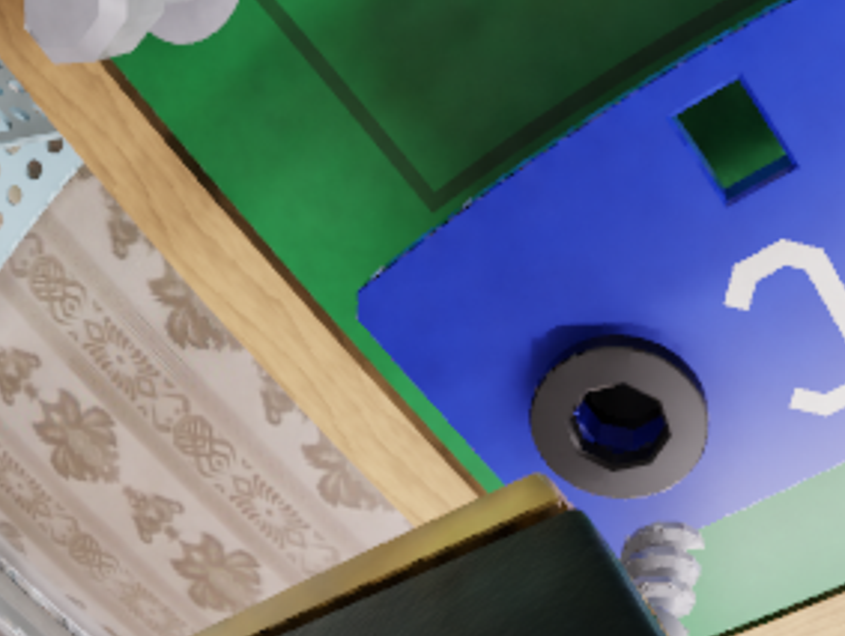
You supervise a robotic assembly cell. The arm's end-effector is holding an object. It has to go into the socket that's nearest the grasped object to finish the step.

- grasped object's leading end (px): [665, 537]
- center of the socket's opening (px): [618, 428]
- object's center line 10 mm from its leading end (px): [653, 590]
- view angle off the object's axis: 40°
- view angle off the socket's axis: 33°
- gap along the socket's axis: 10 mm
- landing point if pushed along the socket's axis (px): [668, 492]
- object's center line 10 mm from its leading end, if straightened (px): [662, 591]
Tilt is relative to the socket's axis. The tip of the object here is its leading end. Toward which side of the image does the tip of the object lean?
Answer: Right
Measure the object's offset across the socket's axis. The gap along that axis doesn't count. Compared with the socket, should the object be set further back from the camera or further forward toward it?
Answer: Further forward
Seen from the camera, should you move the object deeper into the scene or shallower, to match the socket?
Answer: Shallower
